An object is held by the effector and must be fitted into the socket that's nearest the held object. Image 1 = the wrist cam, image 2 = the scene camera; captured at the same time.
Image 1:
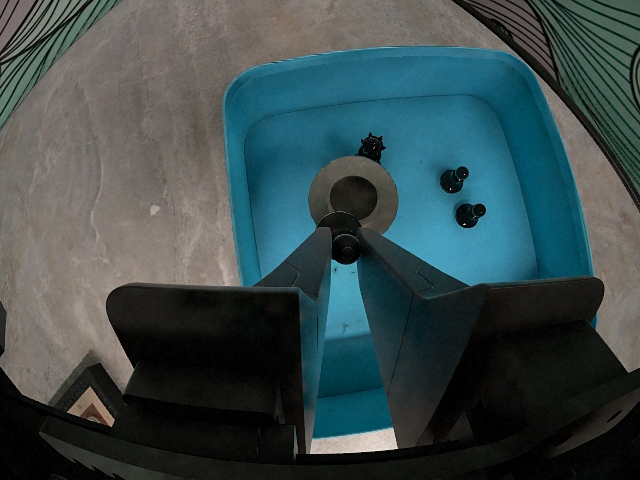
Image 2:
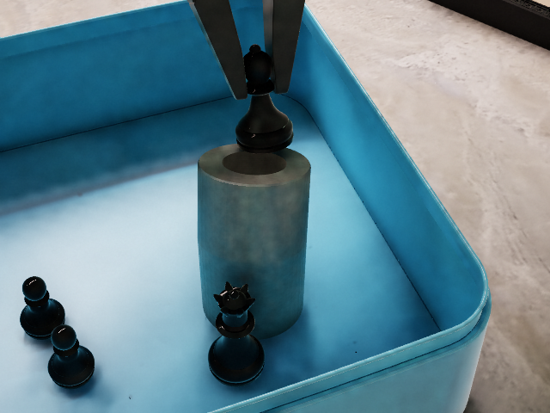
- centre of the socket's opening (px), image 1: (353, 201)
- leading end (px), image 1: (338, 234)
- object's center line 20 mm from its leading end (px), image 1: (343, 244)
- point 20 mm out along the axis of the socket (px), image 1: (352, 210)
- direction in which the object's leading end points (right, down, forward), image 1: [-0.03, -0.19, 0.98]
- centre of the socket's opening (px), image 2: (254, 162)
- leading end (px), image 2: (265, 141)
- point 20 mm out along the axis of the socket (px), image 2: (256, 104)
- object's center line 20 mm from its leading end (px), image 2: (259, 87)
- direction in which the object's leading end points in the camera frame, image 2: [0.10, 0.86, 0.50]
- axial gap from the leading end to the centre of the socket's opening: 2.3 mm
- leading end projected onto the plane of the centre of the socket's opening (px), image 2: (265, 147)
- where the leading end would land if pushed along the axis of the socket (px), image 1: (338, 232)
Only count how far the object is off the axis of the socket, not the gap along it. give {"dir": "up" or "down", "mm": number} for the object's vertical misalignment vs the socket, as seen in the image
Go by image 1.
{"dir": "down", "mm": 13.3}
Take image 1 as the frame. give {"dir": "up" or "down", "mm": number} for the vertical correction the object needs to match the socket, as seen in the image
{"dir": "up", "mm": 13.3}
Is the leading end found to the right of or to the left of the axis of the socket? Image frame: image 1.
left
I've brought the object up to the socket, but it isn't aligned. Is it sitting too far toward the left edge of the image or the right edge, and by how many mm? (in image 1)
The left edge, 5.8 mm
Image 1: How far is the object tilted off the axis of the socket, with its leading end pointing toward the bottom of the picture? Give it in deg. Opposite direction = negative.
4
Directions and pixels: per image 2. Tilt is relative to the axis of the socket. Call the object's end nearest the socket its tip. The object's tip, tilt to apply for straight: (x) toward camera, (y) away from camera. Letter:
x
